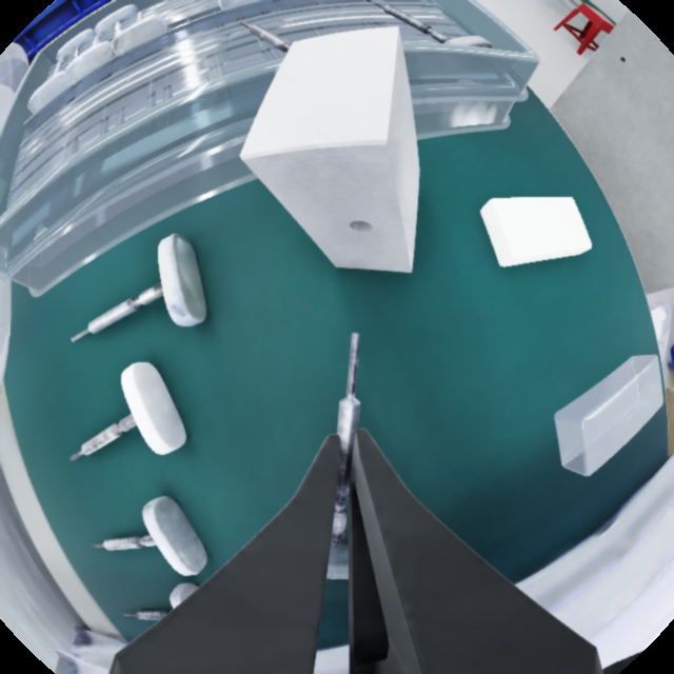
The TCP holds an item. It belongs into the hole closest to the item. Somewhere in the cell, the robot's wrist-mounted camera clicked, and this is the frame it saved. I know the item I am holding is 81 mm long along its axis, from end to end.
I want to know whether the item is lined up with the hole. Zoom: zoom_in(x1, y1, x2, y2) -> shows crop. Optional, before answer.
zoom_in(150, 180, 500, 530)
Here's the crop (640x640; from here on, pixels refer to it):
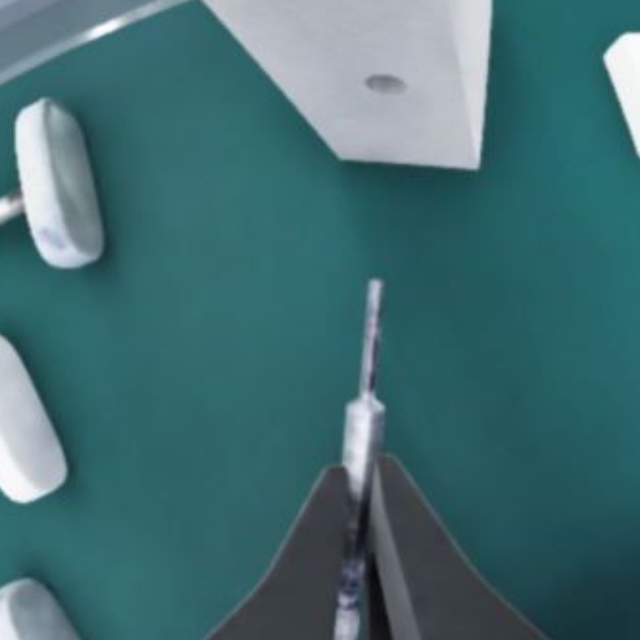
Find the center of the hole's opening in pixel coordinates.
(386, 84)
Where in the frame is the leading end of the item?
(377, 279)
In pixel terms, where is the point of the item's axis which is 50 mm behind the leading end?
(348, 576)
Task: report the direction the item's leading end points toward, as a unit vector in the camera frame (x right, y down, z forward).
[0.08, -0.99, -0.09]
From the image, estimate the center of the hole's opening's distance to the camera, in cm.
8.4 cm
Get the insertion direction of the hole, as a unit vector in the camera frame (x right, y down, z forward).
[0.16, -0.98, 0.09]
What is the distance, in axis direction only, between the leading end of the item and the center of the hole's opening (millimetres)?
29 mm
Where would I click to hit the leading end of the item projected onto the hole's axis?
(357, 273)
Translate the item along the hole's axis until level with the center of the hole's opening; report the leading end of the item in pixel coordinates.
(403, 98)
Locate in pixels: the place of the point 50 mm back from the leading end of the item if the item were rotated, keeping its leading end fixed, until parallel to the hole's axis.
(323, 602)
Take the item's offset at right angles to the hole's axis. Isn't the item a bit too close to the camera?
No
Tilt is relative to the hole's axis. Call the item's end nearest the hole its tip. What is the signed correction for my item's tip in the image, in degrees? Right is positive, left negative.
4°
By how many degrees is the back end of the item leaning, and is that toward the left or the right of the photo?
4°, toward the right.
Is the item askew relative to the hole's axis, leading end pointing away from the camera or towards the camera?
towards
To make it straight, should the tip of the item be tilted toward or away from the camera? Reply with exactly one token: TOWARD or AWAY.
AWAY
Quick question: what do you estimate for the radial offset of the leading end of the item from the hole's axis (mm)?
5 mm
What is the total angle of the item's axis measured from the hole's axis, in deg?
11°
